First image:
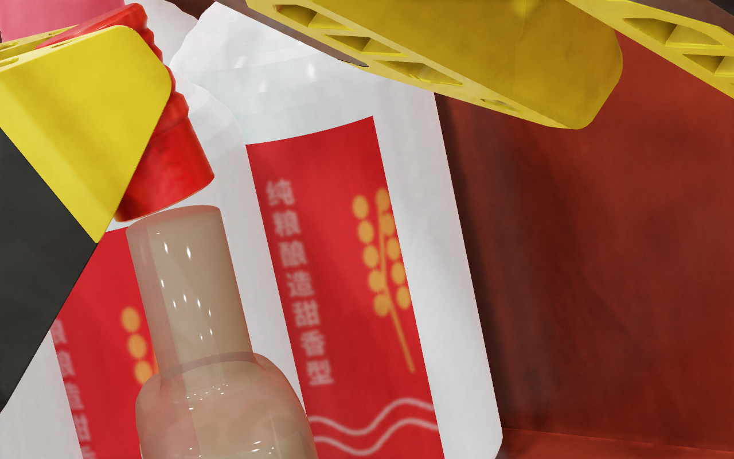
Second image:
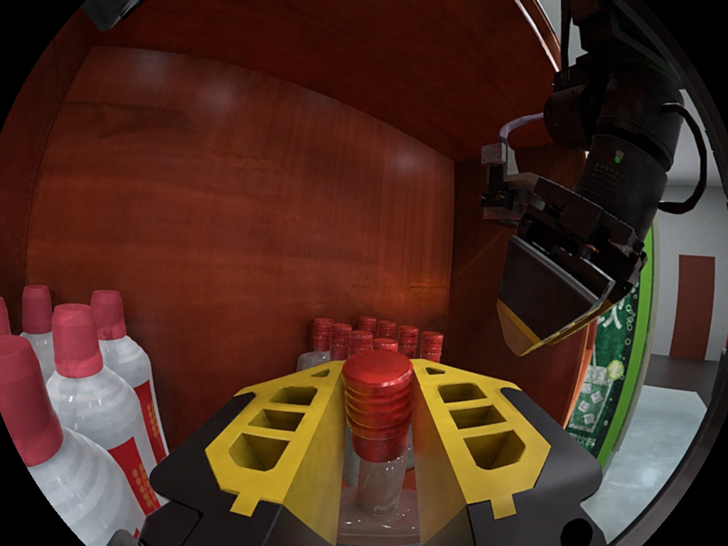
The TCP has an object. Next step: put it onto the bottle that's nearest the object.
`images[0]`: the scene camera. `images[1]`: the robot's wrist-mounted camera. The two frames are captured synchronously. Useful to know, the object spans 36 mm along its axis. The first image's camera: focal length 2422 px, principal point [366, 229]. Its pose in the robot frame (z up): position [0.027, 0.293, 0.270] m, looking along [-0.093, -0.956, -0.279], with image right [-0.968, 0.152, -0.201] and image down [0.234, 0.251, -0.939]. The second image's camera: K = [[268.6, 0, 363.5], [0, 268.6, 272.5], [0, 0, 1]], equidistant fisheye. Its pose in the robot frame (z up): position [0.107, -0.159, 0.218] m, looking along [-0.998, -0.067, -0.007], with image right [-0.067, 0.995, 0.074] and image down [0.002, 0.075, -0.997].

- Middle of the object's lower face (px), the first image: [166, 200]
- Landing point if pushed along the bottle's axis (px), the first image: [170, 218]

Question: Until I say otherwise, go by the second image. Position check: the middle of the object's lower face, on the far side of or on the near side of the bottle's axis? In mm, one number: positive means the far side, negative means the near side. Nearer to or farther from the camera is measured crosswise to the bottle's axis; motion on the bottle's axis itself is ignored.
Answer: 0

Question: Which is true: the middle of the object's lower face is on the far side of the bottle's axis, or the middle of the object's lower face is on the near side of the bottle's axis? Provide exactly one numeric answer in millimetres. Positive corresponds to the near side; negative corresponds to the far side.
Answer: 0
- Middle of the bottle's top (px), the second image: [385, 450]
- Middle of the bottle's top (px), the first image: [172, 221]
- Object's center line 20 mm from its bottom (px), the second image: [378, 405]
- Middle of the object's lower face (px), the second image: [380, 443]

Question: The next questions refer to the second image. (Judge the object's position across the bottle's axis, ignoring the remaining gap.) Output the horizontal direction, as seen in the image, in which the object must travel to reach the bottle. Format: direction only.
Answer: right

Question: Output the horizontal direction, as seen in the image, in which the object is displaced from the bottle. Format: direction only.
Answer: left
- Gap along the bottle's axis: 4 mm
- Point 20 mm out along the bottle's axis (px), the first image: [149, 120]
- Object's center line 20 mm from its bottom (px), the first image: [122, 105]
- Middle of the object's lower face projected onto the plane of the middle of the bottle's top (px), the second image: [379, 450]

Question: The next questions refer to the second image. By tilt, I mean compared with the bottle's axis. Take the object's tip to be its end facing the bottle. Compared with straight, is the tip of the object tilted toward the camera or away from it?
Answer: The tip is tilted 11.5° away from the camera.

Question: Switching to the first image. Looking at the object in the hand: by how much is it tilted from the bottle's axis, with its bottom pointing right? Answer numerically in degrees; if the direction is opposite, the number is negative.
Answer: 11.1

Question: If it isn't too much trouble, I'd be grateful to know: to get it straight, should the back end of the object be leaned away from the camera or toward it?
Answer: Toward

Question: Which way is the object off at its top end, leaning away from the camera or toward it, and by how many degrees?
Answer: Away from the camera, 6.6°
